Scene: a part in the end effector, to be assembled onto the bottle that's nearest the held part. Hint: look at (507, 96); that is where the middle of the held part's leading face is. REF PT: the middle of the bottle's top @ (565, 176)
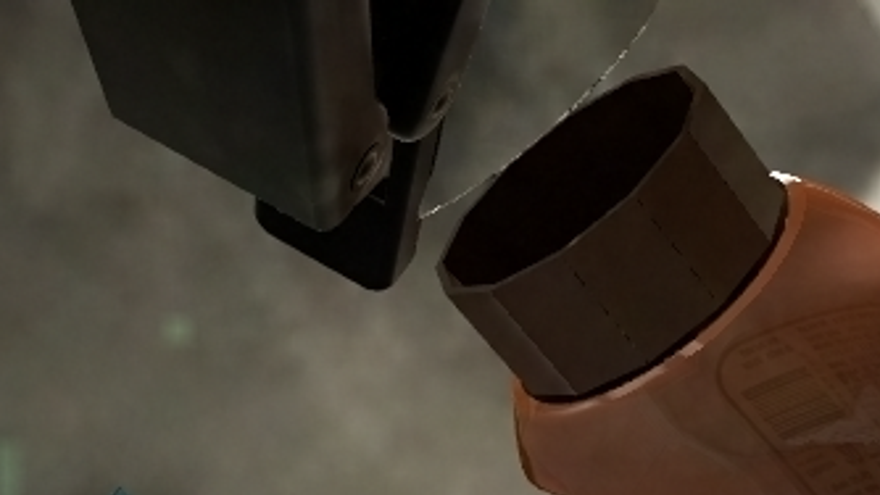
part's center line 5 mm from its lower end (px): (484, 67)
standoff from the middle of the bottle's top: 15 mm
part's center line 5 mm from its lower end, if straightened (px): (484, 68)
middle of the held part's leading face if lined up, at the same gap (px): (499, 94)
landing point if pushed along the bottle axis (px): (573, 179)
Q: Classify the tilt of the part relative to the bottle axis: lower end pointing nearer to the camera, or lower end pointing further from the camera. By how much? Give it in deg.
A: 1° nearer
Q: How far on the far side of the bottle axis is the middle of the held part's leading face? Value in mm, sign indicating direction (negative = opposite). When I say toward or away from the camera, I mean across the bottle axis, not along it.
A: -3
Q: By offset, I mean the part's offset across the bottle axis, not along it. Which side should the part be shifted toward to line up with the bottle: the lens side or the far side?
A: the far side
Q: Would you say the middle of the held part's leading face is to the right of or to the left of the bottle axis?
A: right
